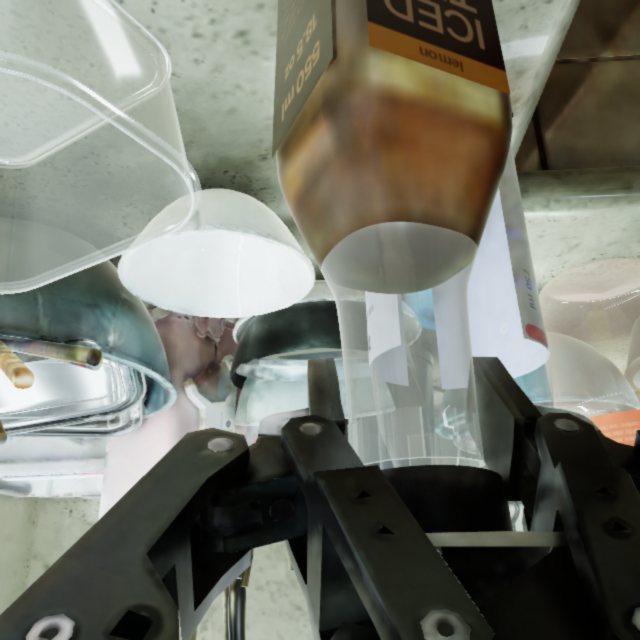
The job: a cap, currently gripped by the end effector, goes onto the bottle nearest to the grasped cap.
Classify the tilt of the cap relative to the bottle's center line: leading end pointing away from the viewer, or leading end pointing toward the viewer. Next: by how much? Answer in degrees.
Away, 6°

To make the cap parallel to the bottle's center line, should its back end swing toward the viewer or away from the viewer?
Away

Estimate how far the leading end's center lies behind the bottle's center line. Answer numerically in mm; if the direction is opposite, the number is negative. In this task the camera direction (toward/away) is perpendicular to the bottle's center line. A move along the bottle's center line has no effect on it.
-11

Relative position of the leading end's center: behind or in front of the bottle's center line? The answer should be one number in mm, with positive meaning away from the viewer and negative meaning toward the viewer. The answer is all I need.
-11
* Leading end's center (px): (417, 486)
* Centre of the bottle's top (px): (417, 467)
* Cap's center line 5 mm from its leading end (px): (419, 507)
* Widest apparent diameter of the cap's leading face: 169 px
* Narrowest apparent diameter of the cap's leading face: 38 px
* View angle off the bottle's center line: 82°
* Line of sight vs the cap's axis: 78°
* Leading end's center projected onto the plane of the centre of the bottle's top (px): (415, 461)
